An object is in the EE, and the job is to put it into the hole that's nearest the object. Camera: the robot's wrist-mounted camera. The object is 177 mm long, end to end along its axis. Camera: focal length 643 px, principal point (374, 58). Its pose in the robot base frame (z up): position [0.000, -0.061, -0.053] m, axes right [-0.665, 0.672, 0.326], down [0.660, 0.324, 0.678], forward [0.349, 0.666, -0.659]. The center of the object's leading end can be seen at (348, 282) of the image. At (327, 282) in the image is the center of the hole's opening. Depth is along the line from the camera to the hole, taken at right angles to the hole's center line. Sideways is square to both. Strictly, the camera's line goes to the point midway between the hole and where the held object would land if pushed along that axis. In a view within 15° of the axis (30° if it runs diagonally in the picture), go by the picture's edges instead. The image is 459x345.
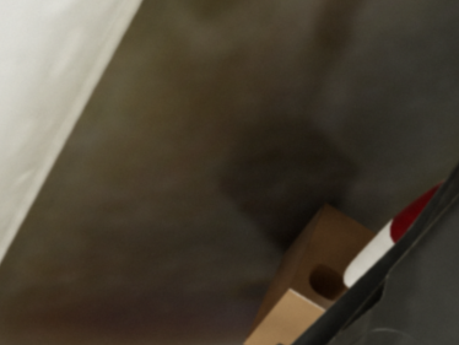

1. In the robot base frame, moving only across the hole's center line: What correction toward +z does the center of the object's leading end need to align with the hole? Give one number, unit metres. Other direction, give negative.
-0.0037
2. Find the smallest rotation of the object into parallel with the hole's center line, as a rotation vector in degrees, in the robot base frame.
[2, -11, -4]
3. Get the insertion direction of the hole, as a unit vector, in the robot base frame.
[0.98, 0.20, 0.00]
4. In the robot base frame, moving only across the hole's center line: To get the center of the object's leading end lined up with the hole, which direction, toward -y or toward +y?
-y
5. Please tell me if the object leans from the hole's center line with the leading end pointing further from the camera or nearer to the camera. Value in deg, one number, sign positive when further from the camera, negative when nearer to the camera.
+9
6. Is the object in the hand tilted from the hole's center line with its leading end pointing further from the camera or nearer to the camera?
Further
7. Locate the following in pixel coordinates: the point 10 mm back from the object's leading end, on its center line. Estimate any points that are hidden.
(362, 271)
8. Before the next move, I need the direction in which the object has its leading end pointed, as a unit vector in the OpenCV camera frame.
[-0.51, 0.58, 0.63]
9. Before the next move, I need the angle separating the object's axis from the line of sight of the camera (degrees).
36
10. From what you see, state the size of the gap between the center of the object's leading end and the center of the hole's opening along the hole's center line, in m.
0.0058
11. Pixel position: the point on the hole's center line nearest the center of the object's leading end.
(335, 272)
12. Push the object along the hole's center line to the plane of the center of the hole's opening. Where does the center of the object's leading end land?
(339, 291)
